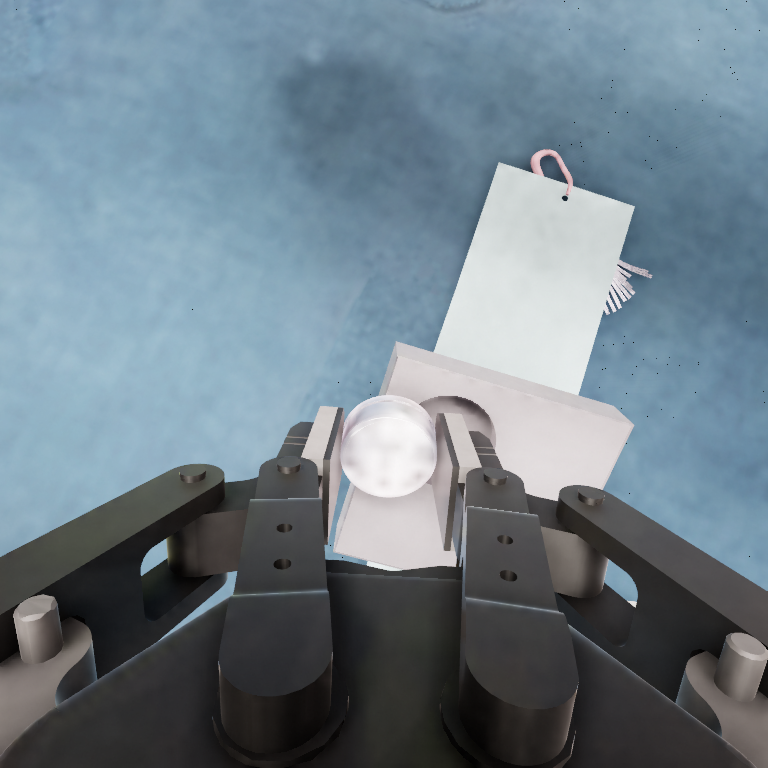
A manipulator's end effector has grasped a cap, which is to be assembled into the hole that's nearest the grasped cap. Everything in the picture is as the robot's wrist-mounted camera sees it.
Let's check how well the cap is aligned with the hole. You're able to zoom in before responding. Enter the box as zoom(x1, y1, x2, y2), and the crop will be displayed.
zoom(250, 280, 600, 630)
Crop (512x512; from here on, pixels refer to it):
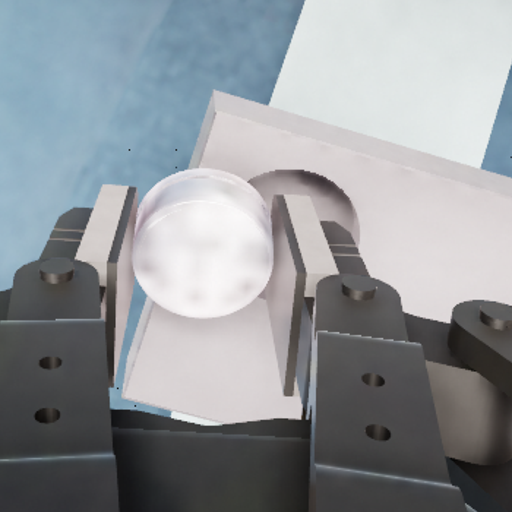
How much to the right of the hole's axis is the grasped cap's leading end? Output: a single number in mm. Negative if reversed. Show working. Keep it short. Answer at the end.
Leading end at x=203, y=229, hole at x=287, y=237
Gap along the axis ≈ 4.2 mm
Pushed straight in, it lands at x=203, y=221
Its miss has a component of 81.1 px to the left
Scale that way ≈ 4.82 px/mm
Offset = 81.1 / 4.82 = 16.8 mm
Answer: -16.8
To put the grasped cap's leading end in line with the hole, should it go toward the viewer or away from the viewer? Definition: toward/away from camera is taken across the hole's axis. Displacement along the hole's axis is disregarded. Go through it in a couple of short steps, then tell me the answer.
Leading end at x=203, y=229, hole at x=287, y=237
Gap along the axis ≈ 4.2 mm
Pushed straight in, it lands at x=203, y=221
Its miss has a component of 26.9 px toward the viewer
Scale that way ≈ 4.4 px/mm
Offset = 26.9 / 4.4 = 6.1 mm
Answer: away
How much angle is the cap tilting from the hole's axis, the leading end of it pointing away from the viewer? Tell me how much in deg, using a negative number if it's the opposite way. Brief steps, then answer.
If it were straight, the cap would be seen about 24° from end-on
It's seen about 30° from end-on
Its tail end leans 30 - 24 = 6° away from the viewer, so its leading end points toward the viewer
Answer: -6
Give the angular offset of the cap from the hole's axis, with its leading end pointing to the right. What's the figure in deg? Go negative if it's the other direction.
2
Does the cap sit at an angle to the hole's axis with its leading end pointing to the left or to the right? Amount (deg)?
2° right
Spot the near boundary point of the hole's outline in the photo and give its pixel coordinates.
x=279, y=169
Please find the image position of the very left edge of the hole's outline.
x=214, y=247
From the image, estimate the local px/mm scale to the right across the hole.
4.8
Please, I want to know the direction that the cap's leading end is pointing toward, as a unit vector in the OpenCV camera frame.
[0.02, -0.42, 0.91]
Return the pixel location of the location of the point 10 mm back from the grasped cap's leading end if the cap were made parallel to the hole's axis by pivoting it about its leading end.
x=203, y=251
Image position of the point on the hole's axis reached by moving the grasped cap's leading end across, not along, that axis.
x=289, y=246
